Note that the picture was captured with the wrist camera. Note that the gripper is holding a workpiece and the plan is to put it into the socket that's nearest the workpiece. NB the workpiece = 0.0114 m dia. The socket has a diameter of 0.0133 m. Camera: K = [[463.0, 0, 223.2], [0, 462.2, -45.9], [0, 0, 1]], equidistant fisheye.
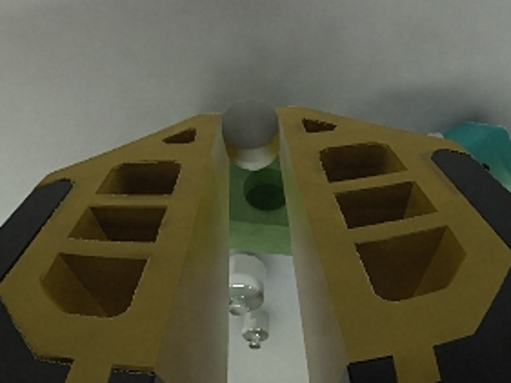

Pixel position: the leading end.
(255, 161)
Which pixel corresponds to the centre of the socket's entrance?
(267, 189)
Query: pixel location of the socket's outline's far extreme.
(267, 167)
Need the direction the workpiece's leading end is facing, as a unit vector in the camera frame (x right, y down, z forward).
[0.11, 0.76, 0.64]
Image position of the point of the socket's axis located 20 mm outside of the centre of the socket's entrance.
(268, 157)
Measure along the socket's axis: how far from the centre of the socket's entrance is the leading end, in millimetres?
25.7 mm
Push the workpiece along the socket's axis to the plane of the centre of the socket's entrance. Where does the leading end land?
(255, 202)
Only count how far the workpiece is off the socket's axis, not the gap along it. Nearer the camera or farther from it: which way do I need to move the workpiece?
Farther from it.
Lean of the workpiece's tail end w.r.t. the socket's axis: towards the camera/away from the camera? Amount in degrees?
towards, 2 deg
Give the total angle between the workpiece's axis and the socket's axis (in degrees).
4 deg
